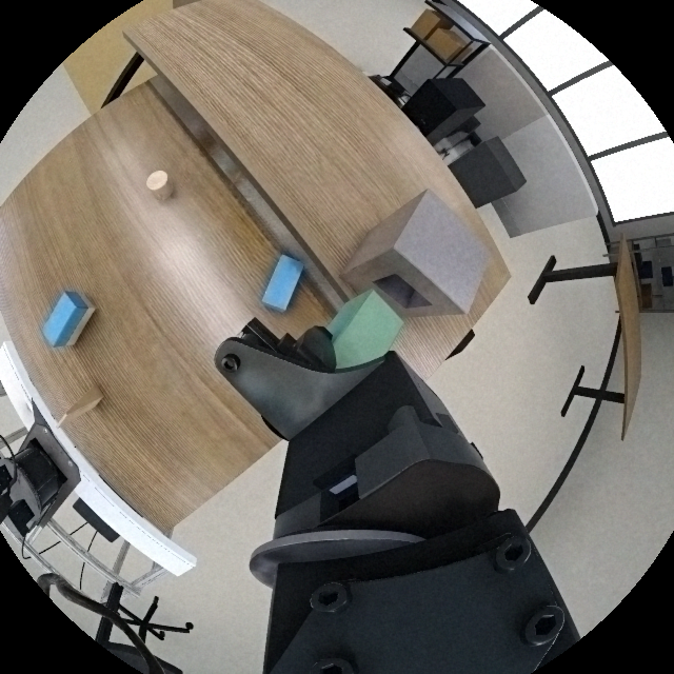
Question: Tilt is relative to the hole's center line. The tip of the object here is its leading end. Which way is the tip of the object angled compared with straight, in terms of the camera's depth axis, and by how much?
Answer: Away from the camera, 19°
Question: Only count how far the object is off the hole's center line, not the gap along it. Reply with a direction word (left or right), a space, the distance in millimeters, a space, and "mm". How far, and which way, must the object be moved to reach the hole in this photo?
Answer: right 8.9 mm
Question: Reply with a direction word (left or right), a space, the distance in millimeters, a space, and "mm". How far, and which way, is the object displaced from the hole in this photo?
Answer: left 8.9 mm
